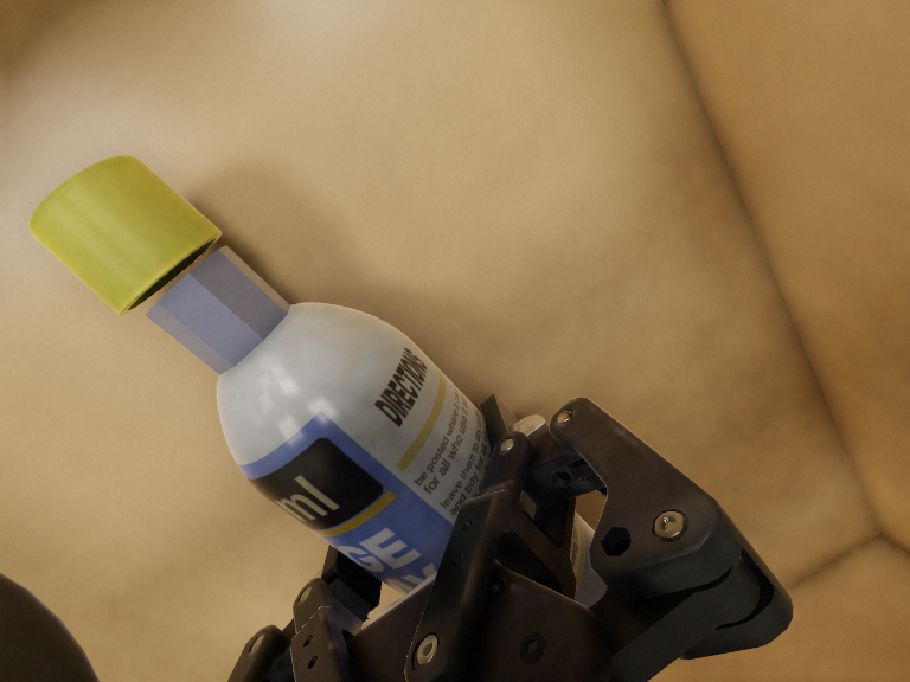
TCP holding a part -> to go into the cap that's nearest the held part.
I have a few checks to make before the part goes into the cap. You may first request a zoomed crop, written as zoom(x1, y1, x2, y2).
zoom(50, 60, 480, 490)
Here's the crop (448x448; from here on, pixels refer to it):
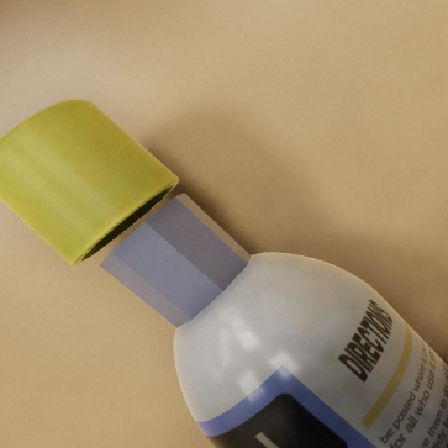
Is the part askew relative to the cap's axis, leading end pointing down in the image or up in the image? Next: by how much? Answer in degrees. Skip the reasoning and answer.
down, 1 deg
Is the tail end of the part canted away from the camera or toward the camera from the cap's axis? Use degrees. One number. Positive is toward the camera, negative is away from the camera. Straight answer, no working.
1
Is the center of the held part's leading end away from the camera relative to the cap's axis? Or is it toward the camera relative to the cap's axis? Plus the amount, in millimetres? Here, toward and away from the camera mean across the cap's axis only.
Can't tell exactly from this view: probably between 10.0 mm toward and 7.0 mm away. I'd look again from closer, or from another side.
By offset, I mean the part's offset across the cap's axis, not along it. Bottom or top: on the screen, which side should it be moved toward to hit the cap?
bottom
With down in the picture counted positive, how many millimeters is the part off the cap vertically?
-1.4 mm
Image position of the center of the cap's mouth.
(129, 222)
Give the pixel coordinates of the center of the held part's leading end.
(143, 227)
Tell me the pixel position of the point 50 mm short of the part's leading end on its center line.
(280, 348)
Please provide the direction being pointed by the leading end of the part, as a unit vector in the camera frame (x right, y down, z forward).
[-0.62, -0.69, -0.38]
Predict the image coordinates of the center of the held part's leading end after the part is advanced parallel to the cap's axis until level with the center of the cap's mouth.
(133, 218)
